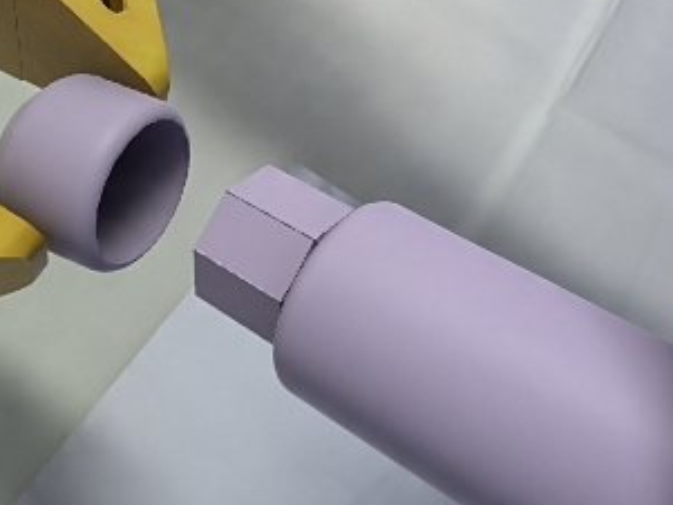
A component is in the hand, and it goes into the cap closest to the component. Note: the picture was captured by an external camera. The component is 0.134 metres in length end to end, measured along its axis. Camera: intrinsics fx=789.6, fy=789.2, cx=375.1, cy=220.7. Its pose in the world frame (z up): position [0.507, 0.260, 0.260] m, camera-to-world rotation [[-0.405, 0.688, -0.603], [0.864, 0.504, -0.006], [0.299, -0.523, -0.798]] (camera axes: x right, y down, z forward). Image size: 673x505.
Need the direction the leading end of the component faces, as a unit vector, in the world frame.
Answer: [-0.20, -0.92, -0.34]
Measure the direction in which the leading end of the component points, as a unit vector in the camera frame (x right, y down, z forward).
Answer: [-0.81, -0.43, 0.40]
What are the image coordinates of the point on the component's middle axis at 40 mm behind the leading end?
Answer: (587, 433)
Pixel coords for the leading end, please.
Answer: (247, 236)
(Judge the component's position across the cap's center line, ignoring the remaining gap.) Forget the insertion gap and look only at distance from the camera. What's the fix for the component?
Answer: Move it away from the camera.
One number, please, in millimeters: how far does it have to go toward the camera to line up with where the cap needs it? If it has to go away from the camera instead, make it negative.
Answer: -4.8 mm
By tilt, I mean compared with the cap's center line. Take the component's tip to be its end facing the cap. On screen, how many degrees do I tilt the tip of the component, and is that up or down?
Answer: 7°, down
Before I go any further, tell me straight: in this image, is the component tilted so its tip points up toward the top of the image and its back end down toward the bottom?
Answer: Yes
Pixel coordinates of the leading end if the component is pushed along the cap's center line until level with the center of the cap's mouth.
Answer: (125, 185)
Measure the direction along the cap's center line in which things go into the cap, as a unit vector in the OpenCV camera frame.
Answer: [-0.91, -0.36, 0.20]
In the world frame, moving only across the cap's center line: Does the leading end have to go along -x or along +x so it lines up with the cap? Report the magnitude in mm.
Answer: -x, 2.8 mm
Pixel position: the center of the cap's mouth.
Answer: (145, 192)
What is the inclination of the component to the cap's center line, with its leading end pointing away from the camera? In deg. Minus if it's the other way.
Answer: 11
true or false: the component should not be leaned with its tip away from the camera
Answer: true
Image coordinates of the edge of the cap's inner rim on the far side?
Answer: (176, 205)
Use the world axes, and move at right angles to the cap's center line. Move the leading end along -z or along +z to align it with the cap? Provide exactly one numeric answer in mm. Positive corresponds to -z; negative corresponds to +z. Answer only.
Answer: 3.8
